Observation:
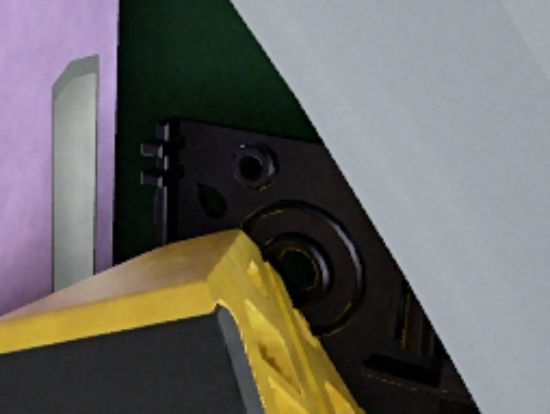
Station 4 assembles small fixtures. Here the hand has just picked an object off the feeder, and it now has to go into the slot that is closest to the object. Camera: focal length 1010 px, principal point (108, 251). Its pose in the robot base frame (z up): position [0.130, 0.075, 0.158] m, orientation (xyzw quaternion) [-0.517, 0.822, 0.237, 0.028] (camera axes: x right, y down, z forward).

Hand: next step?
Shift the object 2 mm up in the image and 7 mm toward the camera. Then guide it straight in.
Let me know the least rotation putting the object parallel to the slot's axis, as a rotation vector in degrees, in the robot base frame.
[0, 0, -1]
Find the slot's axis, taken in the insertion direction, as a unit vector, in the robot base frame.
[0.48, 0.82, -0.32]
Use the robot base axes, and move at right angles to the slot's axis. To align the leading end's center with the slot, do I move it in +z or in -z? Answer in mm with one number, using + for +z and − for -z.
5
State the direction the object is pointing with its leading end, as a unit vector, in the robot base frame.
[0.46, 0.83, -0.32]
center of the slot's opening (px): (74, 204)
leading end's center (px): (155, 240)
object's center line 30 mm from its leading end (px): (344, 289)
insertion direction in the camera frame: [-0.81, -0.24, 0.53]
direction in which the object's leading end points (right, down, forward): [-0.81, -0.22, 0.54]
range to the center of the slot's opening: 15.1 cm
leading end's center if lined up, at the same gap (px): (136, 221)
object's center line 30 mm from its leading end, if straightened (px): (343, 293)
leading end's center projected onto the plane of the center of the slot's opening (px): (94, 223)
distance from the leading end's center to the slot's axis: 7 mm
